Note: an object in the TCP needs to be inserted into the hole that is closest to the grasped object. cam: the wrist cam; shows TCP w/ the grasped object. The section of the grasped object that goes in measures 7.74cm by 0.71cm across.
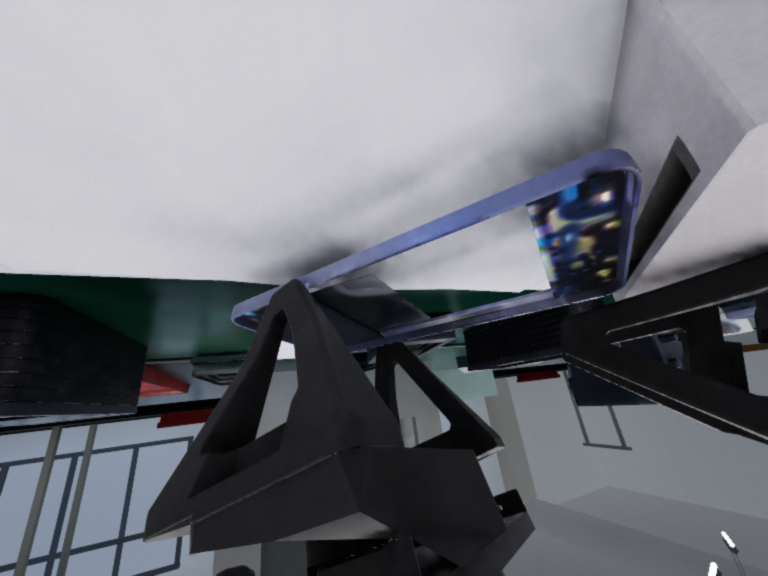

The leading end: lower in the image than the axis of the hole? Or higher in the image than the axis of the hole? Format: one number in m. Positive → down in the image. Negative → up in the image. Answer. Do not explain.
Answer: -0.002

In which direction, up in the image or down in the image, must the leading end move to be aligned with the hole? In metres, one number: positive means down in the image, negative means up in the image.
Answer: 0.002

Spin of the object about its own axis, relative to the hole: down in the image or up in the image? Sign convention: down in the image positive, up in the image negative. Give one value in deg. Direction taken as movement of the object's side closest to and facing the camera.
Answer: -11.1

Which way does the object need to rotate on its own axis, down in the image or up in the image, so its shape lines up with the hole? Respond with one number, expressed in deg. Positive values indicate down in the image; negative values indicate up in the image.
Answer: 11.1

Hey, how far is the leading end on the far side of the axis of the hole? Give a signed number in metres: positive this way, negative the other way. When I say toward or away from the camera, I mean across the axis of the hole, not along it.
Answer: 0.000

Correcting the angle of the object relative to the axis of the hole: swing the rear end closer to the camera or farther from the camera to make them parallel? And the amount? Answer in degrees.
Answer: Closer, 1.0°

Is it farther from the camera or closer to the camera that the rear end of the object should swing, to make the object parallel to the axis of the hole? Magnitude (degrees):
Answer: Closer, 1.0°

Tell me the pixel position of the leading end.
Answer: (629, 235)

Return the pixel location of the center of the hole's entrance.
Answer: (642, 236)

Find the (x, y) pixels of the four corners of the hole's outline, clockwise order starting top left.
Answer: (672, 147), (692, 179), (626, 281), (618, 263)

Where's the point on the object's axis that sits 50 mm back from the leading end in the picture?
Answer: (477, 279)

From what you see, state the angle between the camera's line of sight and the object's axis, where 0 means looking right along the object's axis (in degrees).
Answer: 77.2°

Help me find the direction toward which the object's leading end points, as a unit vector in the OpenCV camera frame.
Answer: [0.84, -0.28, -0.47]

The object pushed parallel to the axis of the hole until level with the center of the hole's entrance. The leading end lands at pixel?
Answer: (640, 231)
